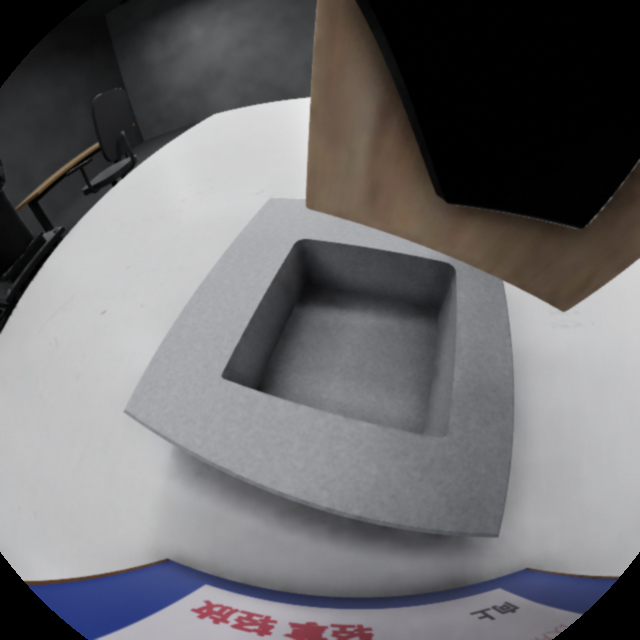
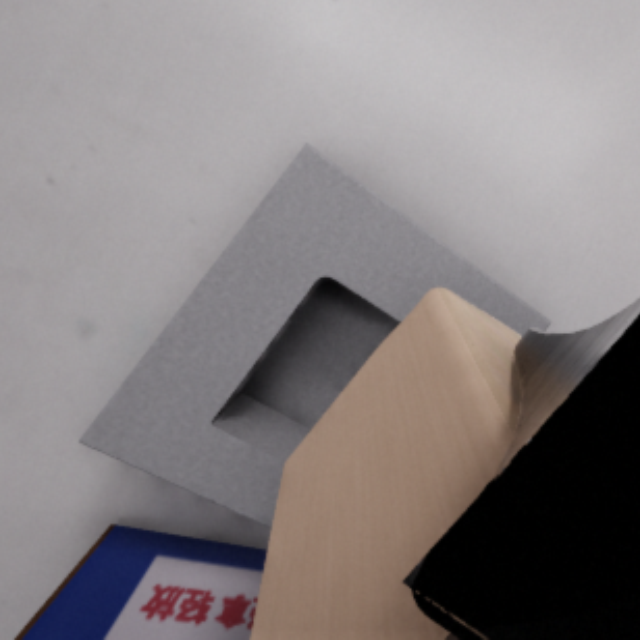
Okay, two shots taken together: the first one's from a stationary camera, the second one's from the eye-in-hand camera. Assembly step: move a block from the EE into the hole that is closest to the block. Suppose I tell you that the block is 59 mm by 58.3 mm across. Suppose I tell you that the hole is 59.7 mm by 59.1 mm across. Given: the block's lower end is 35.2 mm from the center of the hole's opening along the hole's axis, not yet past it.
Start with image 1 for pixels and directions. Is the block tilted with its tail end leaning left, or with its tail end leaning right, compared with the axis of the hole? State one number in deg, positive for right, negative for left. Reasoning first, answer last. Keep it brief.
Leading end at (456, 177)
10 mm back along its center line: (472, 146)
If it were straight, that would be at (462, 140)
The difference has a component of 8.9 px right
At about 4.18 px/mm, that's 8.9 / 4.18 = 2.1 mm
Its tail end leans asin(2.1 / 10) = 12° that way, so its leading end points left
So: 12
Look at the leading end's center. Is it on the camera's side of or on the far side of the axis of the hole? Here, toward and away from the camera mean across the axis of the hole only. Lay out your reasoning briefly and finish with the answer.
Image 1: leading end at (456, 177), hole at (356, 312)
Image 2: leading end at (449, 416), hole at (346, 392)
Let g be the gap along the axis, d the offset away from image 1's camera, and s the offset to the right in image 1
s ≈ 20.8 mm
In image 1 it looks 35.0 mm out along the axis: 0.61 g + 0.78 d - 0.17 s = 35.0
In image 2 it looks 2.2 mm out along the axis: 0.39 g - 0.85 d + 0.35 s = 2.2
Solving: g = 35.0 mm, d = 22.0 mm
So: far side
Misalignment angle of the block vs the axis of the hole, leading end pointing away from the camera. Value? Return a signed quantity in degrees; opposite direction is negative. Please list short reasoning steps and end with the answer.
Leading end at (456, 177)
10 mm back along its center line: (472, 146)
If it were straight, that would be at (462, 140)
The difference has a component of 1.9 px towards the camera
At about 1.23 px/mm, that's 1.9 / 1.23 = 1.5 mm
Its tail end leans asin(1.5 / 10) = 9° that way, so its leading end points away from the camera
So: 9
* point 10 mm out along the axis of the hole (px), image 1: (356, 289)
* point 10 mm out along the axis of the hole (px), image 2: (343, 405)
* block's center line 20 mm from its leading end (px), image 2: (470, 478)
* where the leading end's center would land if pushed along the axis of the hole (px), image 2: (433, 370)
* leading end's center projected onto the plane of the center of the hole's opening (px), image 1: (432, 274)
